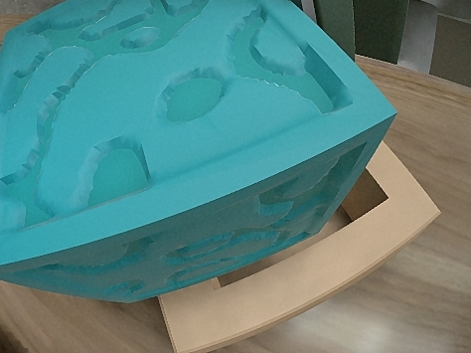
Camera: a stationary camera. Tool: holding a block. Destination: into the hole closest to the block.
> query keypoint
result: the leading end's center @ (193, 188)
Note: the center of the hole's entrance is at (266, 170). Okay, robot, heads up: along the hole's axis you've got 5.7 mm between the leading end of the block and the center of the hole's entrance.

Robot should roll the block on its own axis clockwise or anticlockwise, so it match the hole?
anticlockwise
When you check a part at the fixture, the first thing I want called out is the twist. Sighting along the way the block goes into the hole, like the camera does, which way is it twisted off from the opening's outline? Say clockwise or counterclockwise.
clockwise
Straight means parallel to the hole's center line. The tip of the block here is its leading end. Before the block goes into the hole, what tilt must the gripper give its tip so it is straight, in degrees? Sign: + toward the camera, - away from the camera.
+7.5°
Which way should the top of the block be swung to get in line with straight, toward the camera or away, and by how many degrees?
Away from the camera, 7.5°
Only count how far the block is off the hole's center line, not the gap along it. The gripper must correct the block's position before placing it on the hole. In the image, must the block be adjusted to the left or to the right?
To the right
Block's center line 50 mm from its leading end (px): (122, 49)
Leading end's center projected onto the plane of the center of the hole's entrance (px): (197, 197)
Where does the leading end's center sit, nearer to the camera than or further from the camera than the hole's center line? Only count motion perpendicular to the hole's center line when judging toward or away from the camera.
Nearer
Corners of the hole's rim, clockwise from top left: (160, 142), (294, 85), (389, 198), (213, 290)
